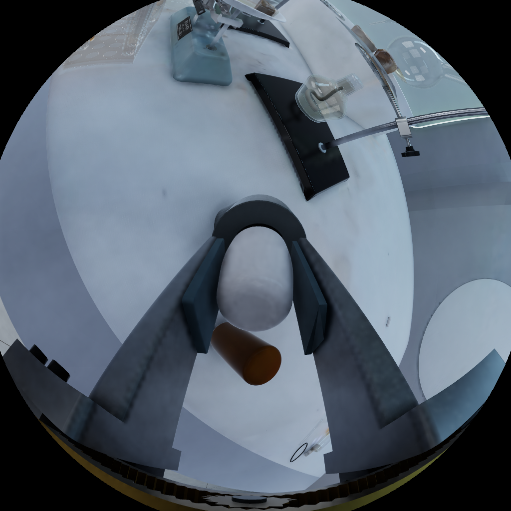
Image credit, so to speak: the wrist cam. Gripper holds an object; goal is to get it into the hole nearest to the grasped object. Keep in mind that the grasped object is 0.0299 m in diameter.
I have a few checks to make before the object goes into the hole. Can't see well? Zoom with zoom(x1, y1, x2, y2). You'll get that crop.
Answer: zoom(180, 180, 350, 350)
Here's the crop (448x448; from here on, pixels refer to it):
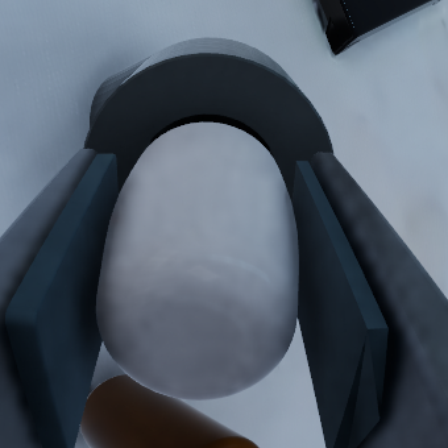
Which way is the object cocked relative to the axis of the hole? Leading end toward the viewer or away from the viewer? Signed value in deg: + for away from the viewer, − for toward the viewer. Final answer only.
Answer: 1.6
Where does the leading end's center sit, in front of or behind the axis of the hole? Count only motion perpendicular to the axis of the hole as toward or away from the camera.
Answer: In front
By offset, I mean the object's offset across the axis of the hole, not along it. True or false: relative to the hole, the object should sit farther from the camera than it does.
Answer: True
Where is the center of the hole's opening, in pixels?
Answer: (207,184)
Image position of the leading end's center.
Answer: (206,197)
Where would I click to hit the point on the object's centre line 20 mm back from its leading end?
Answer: (202,245)
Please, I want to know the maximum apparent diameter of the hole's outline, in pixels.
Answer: 143 px
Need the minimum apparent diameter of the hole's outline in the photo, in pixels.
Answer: 132 px
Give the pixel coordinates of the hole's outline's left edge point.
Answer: (136,180)
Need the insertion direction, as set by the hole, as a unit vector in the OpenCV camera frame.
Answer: [0.04, -0.40, 0.92]
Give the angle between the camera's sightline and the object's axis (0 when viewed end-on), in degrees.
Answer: 21.9°
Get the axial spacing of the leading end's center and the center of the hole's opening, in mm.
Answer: 12.0 mm
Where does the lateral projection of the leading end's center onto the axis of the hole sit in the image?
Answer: (206,207)
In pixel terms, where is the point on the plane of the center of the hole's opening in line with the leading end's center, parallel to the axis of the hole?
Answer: (207,174)
